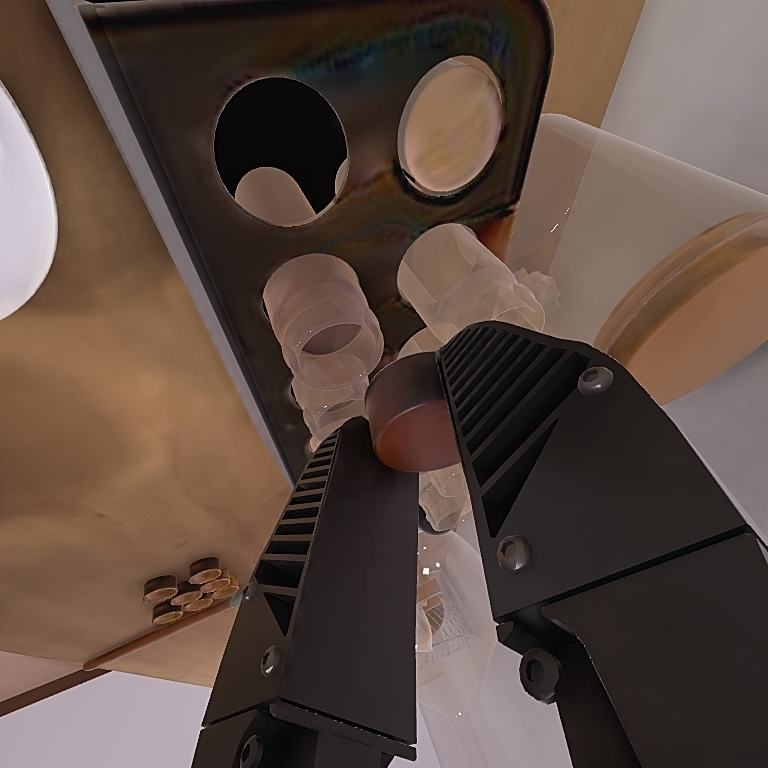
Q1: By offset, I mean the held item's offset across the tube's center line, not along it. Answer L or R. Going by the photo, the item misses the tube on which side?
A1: R
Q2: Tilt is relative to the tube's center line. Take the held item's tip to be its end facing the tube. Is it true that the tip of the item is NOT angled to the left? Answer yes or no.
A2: yes
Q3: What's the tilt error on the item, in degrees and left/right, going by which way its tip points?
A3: 12.0° right
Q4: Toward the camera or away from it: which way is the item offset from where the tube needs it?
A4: Away
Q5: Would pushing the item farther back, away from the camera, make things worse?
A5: Yes
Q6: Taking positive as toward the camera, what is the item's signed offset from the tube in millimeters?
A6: -10.8 mm
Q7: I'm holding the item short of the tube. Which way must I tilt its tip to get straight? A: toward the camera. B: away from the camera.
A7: A
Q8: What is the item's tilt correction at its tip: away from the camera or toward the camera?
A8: The tip needs 5.6° toward the camera.
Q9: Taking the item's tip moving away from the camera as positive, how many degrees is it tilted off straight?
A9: 5.6°
